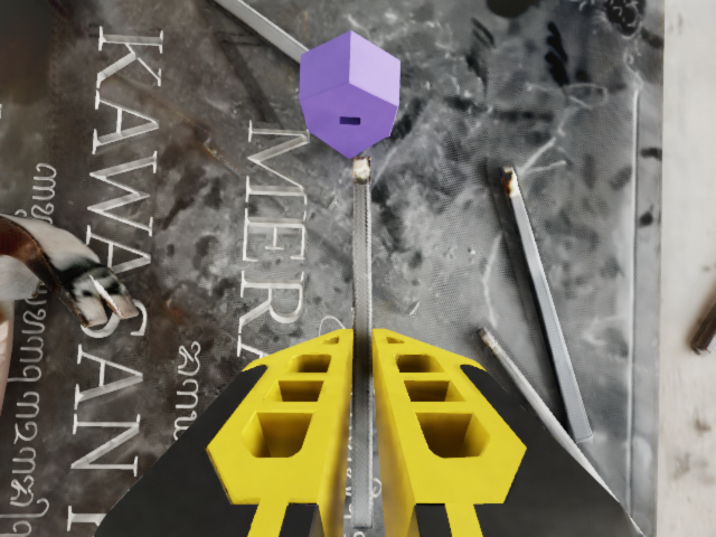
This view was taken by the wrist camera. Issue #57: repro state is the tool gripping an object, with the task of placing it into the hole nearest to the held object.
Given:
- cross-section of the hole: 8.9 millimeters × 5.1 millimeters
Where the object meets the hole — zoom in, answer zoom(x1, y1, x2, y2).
zoom(250, 90, 450, 290)
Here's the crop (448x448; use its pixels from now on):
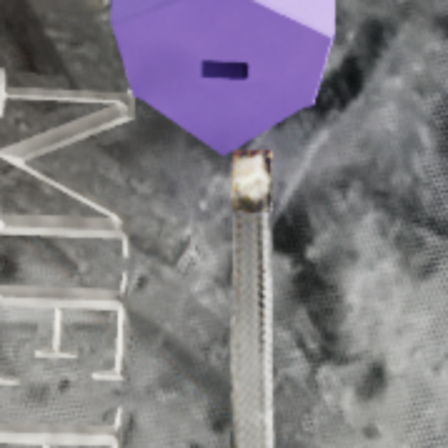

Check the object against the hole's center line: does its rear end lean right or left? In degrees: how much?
1.7° right

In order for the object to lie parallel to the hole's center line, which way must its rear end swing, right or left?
Left

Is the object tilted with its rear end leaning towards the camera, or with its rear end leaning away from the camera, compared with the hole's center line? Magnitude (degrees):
1.3° towards

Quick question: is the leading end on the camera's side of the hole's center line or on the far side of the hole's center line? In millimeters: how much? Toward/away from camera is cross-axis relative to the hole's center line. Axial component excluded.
3.3 mm to the camera's side

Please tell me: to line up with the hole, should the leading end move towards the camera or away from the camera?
Away

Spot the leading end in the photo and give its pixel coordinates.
[252, 150]

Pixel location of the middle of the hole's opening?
[223, 70]

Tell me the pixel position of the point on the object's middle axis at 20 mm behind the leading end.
[252, 266]

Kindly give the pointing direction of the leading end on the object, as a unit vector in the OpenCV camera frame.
[0.00, -1.00, 0.04]

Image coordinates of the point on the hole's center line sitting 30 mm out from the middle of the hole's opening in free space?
[217, 238]

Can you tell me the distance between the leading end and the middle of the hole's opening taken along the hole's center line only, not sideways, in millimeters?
15.6

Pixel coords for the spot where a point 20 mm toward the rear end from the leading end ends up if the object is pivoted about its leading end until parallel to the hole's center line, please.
[248, 266]

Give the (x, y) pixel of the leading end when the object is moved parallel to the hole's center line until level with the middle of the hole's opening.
[255, 60]
